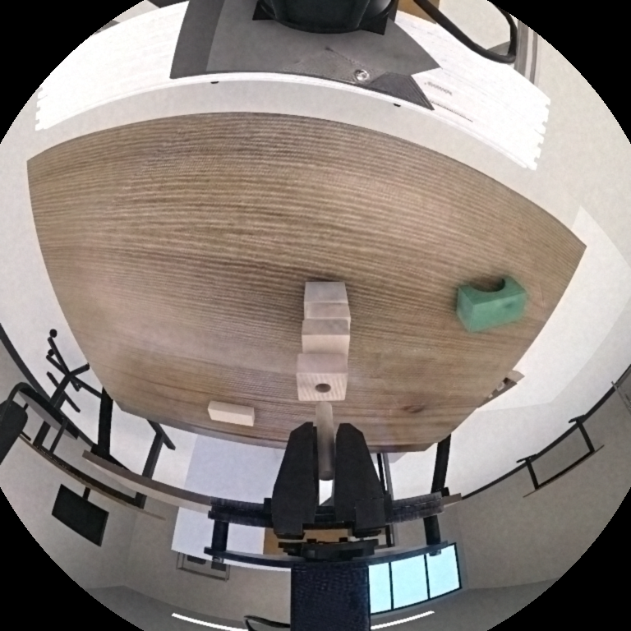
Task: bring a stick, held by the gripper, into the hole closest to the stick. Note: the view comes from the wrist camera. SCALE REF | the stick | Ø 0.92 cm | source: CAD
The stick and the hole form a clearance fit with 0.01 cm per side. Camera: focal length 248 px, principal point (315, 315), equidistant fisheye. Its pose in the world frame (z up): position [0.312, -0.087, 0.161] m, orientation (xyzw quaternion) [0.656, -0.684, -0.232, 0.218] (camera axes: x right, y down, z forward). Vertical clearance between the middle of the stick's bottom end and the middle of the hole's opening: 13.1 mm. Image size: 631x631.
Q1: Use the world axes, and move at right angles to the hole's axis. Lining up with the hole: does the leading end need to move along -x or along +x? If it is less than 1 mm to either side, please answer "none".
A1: none
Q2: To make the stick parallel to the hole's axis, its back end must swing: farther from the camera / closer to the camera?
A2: farther
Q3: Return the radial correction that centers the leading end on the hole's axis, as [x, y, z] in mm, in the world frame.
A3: [0.1, 0.2, 0.0]
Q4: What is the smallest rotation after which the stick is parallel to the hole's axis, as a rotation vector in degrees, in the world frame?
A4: [-1, -15, 0]
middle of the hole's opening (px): (323, 388)
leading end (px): (323, 406)
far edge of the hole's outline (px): (323, 393)
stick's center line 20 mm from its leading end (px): (324, 431)
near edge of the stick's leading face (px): (323, 400)
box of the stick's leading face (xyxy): [315, 400, 331, 412]
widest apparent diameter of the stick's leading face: 16 px
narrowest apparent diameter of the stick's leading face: 11 px
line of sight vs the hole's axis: 54.1 degrees
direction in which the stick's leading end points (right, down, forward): [0.00, -0.37, 0.93]
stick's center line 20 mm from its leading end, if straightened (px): (324, 437)
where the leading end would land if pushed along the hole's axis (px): (323, 388)
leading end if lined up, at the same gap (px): (323, 406)
